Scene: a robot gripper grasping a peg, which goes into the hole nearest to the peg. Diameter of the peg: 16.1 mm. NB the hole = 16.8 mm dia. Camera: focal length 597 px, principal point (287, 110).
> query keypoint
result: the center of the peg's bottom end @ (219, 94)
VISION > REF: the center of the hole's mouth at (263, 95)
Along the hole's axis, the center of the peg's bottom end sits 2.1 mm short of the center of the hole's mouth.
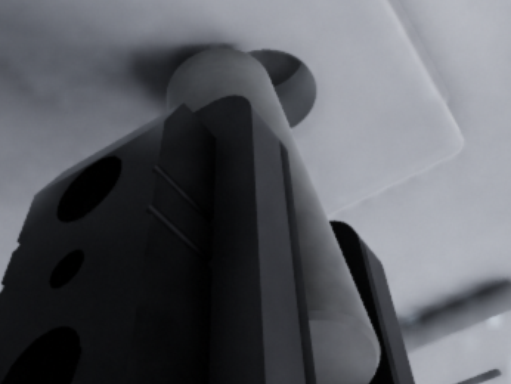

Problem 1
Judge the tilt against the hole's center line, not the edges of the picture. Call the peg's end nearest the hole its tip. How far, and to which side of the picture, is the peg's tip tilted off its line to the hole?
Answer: 7° to the left
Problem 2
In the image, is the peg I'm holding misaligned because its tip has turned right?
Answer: No
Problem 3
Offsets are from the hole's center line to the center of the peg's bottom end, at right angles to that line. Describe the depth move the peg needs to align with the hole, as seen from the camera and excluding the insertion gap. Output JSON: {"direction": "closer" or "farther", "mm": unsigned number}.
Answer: {"direction": "farther", "mm": 2.3}
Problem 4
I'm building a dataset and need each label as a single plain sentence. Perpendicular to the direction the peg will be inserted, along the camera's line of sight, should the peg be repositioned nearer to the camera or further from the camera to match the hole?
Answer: It should be repositioned further from the camera.
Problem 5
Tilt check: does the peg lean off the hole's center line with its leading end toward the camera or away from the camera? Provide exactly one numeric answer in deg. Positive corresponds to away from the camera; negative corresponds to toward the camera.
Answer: 5
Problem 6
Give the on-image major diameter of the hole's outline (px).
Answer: 106
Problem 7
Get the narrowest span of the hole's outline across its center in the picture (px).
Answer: 84
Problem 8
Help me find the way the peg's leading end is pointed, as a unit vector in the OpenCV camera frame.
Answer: [-0.22, -0.52, 0.83]
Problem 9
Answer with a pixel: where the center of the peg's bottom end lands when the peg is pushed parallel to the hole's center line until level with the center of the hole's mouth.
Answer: (219, 86)
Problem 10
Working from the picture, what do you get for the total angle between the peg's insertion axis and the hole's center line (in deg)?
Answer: 9
